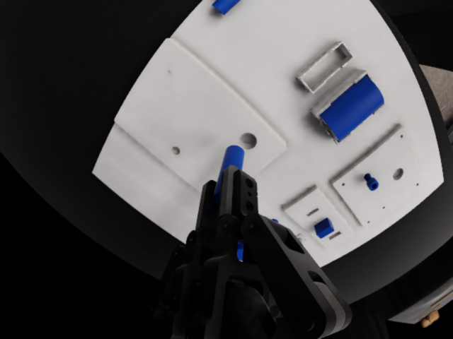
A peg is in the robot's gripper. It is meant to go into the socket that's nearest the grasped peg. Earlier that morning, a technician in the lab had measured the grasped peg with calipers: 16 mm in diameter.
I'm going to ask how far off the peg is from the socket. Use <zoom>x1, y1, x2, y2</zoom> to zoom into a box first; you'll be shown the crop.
<zoom>190, 100, 290, 200</zoom>
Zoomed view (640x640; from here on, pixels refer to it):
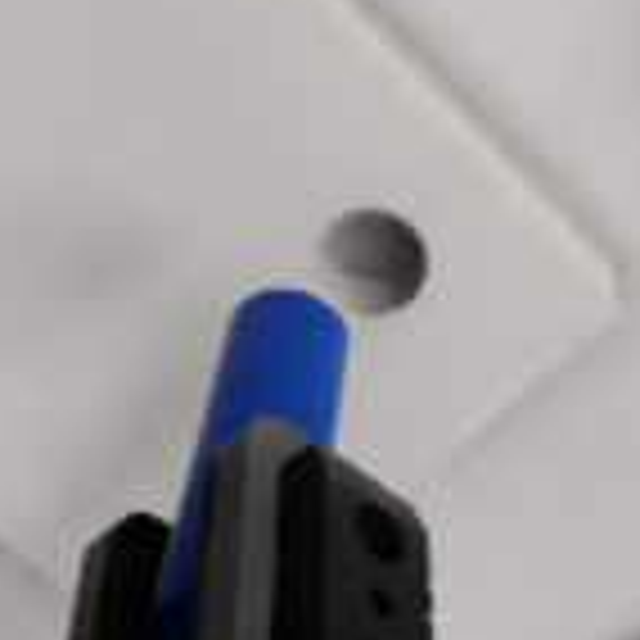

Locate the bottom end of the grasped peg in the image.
(288, 336)

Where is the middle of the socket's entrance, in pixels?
(369, 264)

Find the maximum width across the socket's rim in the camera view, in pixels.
115 px

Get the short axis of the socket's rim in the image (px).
106 px

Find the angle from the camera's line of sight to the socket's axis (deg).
23°

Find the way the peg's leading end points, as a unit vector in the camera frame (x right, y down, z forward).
[0.16, -0.69, 0.70]

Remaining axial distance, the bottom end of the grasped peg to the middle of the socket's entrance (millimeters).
24.8 mm

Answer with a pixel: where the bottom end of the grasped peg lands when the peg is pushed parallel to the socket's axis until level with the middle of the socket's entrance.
(302, 261)

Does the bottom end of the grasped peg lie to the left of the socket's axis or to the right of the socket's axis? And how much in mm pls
Left, 9.7 mm

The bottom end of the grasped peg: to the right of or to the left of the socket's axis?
Left

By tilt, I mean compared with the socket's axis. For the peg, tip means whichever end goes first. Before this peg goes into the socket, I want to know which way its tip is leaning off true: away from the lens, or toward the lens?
Toward the lens

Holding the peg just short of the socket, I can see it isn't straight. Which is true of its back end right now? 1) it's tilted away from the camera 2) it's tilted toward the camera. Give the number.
1

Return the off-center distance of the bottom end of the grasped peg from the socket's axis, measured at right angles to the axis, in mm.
9.7 mm
